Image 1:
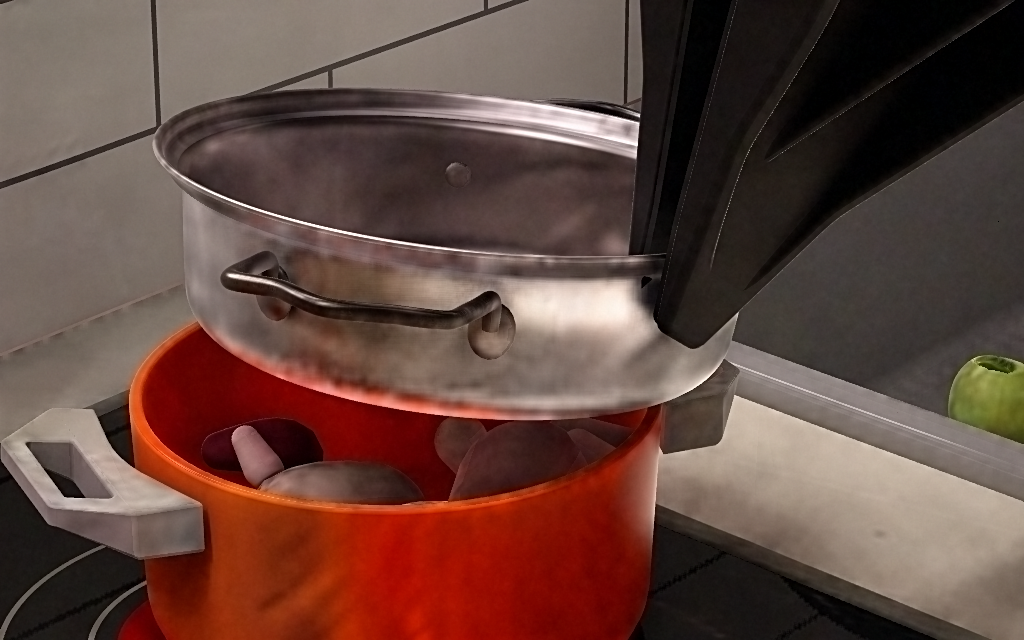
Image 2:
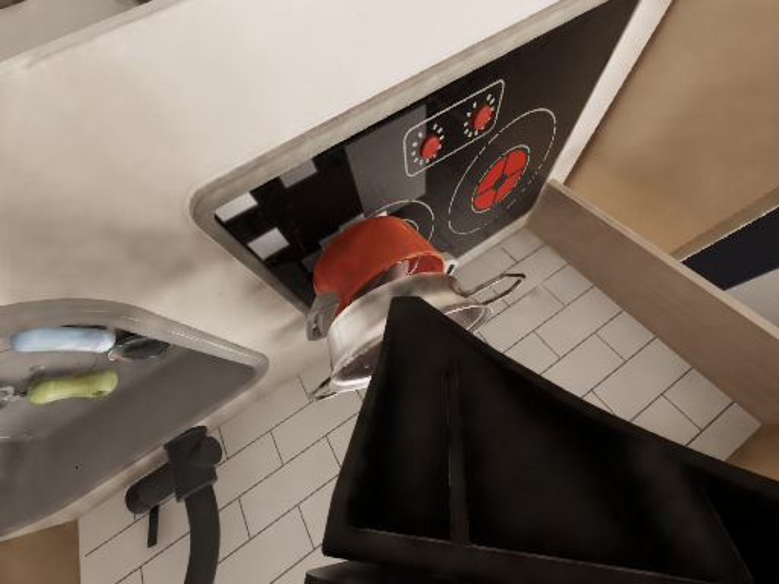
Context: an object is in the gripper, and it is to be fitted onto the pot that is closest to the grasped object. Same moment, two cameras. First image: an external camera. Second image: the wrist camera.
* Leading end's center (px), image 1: (453,342)
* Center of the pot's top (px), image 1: (396,386)
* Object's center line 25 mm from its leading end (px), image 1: (470,187)
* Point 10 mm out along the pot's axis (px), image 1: (395,327)
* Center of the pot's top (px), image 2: (394,301)
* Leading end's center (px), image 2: (392,310)
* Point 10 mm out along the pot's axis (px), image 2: (402,312)
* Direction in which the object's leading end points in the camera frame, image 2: [-0.40, -0.81, 0.43]
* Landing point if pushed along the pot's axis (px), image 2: (385,301)
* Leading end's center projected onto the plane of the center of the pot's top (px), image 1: (453,388)

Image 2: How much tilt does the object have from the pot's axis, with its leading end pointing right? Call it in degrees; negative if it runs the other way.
10

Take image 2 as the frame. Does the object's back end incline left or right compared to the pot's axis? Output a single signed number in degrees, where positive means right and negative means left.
-10

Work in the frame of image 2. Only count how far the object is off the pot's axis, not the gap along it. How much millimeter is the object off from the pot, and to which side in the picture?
4.2 mm to the left

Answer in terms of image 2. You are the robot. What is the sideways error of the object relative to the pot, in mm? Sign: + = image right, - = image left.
-4.2 mm

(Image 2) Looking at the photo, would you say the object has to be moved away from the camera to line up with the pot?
Yes

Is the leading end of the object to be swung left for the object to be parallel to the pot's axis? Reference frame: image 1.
No

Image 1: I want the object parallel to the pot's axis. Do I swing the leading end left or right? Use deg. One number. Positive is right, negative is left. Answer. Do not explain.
6
